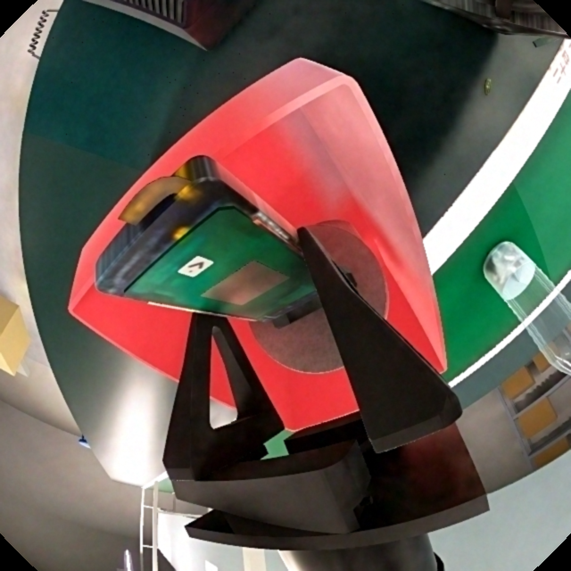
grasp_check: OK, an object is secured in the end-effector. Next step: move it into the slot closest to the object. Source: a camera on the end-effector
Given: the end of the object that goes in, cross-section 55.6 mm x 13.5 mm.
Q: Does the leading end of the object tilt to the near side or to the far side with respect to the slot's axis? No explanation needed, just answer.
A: Near side
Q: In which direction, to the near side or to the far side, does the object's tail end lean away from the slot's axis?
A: Far side
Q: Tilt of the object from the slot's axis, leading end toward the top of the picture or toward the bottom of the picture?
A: Down
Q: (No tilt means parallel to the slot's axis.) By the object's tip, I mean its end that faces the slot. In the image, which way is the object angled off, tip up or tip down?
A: Tip down
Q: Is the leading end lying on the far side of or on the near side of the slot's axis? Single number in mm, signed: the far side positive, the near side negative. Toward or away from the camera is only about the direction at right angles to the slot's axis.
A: 3.4
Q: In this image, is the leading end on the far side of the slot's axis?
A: Yes
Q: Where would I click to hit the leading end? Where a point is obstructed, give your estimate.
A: [301, 295]
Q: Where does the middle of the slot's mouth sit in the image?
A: [309, 297]
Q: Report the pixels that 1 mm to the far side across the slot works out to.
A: 1.5
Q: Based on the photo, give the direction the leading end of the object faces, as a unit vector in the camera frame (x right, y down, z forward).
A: [0.45, 0.19, 0.87]
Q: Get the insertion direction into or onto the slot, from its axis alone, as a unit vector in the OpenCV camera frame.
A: [0.41, 0.11, 0.91]
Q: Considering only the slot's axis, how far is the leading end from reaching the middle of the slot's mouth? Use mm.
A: 6.0 mm
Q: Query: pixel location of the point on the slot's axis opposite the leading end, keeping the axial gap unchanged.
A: [306, 297]
